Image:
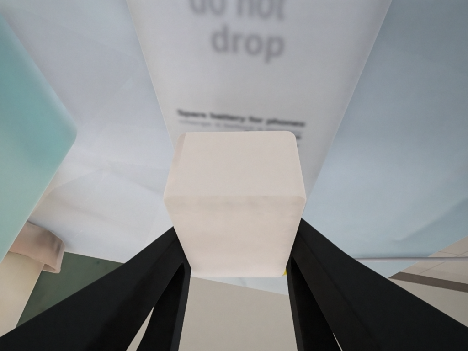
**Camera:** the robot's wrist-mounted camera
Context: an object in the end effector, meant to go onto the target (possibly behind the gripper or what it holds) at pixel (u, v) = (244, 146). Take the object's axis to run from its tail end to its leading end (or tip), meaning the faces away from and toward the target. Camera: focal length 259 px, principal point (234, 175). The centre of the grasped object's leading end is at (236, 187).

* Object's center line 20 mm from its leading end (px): (235, 240)
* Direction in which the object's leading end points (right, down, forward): [0.03, -0.77, 0.63]
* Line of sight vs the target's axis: 48 deg
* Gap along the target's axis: 20.0 mm
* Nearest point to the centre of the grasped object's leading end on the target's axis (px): (236, 188)
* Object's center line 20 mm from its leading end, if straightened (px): (225, 241)
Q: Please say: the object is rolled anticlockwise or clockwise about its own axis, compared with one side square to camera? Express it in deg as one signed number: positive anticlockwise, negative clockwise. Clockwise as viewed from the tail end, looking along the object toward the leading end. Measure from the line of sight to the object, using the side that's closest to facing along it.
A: 3
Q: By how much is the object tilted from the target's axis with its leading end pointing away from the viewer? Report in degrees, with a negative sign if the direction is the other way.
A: 4
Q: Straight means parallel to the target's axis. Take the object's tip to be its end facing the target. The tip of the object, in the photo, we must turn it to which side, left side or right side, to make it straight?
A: right
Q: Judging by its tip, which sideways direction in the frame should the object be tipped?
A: Right
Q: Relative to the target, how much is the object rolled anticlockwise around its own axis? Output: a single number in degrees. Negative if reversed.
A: 2
